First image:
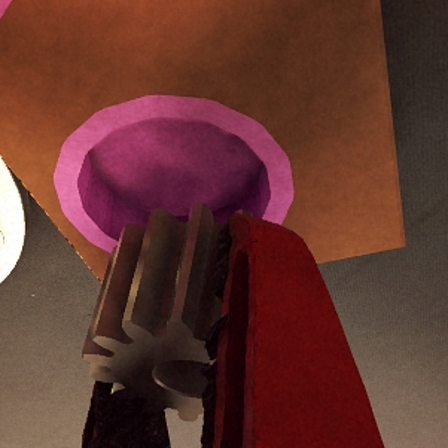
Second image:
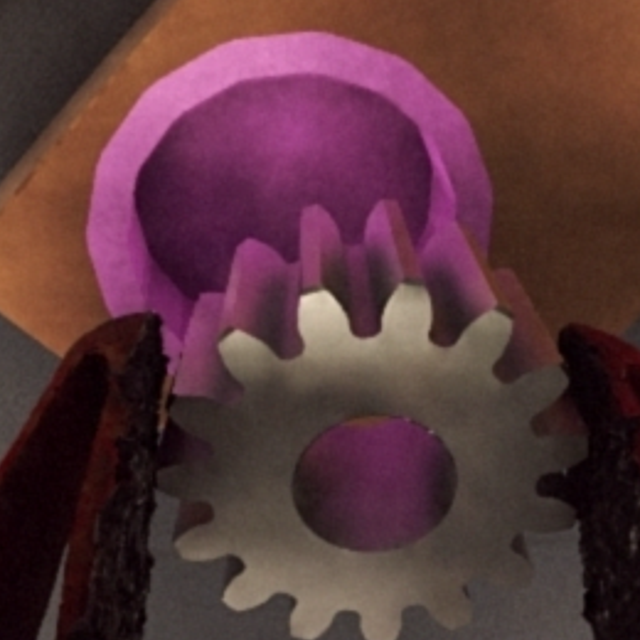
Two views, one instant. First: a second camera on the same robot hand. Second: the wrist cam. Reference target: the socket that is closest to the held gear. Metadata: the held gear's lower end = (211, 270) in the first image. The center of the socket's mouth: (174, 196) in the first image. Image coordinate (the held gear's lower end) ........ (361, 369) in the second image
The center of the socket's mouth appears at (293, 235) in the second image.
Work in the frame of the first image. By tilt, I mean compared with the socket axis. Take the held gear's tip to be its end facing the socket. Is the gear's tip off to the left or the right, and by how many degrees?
The right, 7°
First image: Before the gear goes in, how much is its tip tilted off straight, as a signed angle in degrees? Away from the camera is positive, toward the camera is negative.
-2°
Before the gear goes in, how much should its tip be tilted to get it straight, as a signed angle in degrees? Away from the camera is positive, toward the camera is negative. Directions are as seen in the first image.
+2°
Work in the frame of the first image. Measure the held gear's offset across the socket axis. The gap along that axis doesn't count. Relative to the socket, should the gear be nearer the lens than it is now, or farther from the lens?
Farther
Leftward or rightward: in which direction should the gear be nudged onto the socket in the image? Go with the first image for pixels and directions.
Leftward
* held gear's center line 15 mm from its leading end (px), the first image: (201, 332)
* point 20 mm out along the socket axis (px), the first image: (170, 260)
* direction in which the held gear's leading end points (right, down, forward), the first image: [0.15, -0.80, 0.58]
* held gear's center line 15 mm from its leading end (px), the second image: (368, 432)
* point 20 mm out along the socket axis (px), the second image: (307, 303)
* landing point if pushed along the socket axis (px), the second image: (336, 278)
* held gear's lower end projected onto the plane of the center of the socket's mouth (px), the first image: (211, 189)
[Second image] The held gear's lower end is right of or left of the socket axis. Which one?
right
